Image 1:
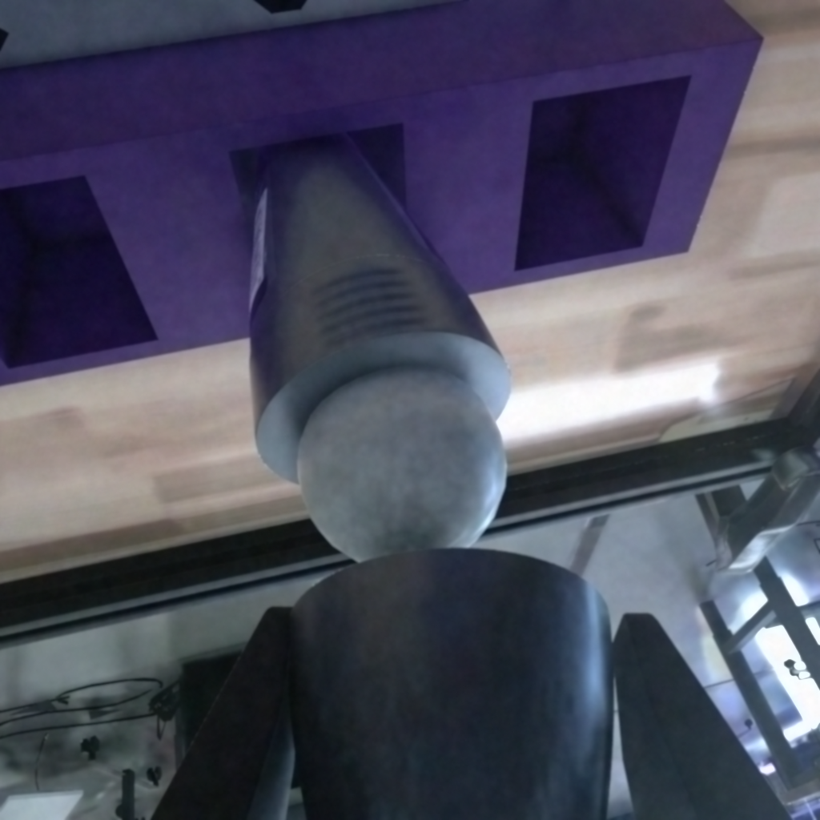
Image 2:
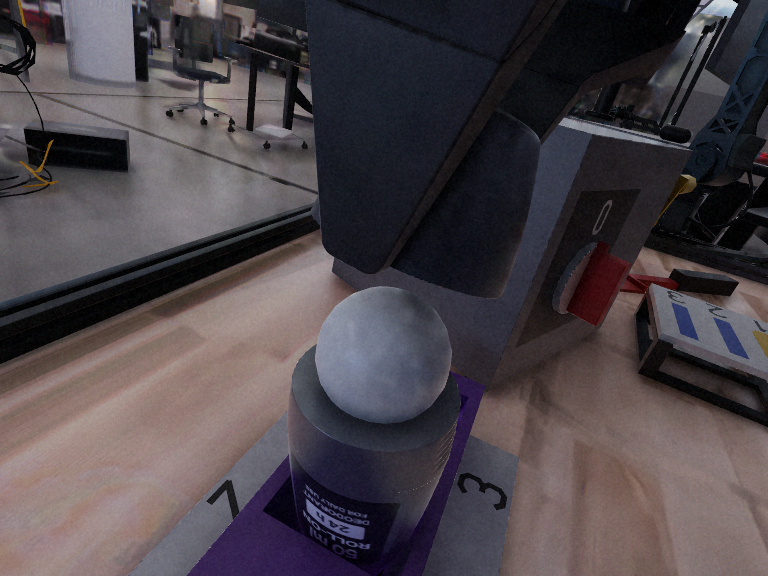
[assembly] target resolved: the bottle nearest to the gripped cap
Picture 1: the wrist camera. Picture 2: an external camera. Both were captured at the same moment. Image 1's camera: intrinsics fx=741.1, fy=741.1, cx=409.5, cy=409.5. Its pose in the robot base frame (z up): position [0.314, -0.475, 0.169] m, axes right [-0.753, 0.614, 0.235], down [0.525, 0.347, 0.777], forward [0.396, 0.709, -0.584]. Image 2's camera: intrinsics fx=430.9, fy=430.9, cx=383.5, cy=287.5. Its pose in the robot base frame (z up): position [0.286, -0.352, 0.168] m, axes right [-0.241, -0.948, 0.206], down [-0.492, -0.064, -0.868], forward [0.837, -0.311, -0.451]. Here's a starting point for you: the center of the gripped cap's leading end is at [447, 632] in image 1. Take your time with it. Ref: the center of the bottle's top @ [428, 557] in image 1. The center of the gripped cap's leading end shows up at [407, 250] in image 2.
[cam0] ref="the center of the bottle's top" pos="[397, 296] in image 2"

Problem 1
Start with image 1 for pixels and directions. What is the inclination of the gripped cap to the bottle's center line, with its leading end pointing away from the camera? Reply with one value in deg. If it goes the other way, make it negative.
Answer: 8

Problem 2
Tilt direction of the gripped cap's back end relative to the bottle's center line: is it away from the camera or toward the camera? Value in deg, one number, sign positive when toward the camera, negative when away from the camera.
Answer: 8

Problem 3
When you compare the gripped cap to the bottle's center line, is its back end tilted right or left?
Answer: left

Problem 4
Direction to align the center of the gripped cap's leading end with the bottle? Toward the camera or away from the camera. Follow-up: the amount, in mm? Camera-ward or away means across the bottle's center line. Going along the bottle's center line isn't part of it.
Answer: 0.6 mm toward
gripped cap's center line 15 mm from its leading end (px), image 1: [451, 742]
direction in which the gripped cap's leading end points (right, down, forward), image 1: [0.00, -0.73, 0.68]
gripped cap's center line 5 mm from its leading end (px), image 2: [416, 229]
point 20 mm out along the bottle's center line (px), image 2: [418, 215]
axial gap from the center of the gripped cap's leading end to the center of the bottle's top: 11.7 mm
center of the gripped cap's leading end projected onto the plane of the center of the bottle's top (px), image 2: [395, 295]
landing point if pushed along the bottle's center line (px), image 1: [427, 559]

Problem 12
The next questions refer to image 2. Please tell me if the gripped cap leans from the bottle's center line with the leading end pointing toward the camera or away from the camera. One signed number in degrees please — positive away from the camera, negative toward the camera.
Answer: -11

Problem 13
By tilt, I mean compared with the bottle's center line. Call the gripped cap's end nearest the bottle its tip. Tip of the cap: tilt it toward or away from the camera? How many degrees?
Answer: Away, 11°
